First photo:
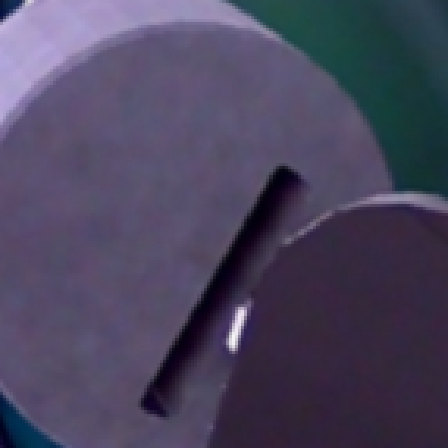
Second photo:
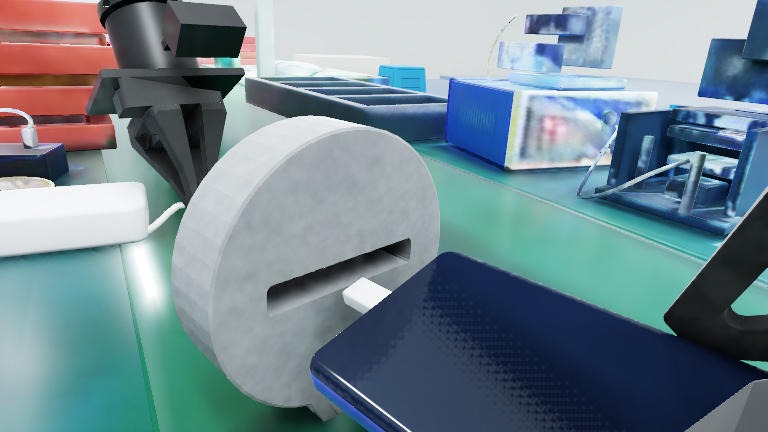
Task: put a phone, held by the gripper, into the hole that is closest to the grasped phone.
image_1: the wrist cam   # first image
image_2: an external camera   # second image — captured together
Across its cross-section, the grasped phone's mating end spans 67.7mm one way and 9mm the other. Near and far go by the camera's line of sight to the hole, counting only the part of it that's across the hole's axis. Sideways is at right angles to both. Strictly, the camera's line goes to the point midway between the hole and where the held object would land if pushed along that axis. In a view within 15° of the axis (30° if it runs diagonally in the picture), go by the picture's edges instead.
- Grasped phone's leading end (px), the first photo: [241, 326]
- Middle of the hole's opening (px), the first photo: [221, 303]
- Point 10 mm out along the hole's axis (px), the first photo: [239, 325]
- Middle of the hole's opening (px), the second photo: [347, 272]
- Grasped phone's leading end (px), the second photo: [353, 289]
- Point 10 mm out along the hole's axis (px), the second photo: [365, 282]
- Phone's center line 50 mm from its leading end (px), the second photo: [462, 348]
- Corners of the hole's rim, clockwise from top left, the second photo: [266, 287], [411, 236], [409, 261], [267, 318]
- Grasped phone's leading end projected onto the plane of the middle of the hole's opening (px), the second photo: [344, 284]
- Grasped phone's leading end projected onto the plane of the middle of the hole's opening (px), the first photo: [232, 316]

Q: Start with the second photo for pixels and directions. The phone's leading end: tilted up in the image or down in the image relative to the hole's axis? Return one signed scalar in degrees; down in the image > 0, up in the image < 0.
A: 1

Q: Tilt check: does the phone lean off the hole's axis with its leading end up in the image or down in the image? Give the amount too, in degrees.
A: Down, 1°

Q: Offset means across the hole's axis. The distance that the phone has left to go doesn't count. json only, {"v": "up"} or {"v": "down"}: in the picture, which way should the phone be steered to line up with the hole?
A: {"v": "up"}

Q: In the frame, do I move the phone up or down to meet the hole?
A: up

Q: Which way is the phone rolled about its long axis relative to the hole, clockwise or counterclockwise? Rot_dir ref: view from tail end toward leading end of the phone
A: Counterclockwise

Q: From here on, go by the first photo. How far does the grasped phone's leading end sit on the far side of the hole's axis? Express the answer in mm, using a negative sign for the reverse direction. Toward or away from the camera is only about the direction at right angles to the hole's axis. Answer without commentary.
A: 4.9

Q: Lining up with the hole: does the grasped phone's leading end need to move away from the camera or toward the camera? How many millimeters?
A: Toward, 4.9 mm
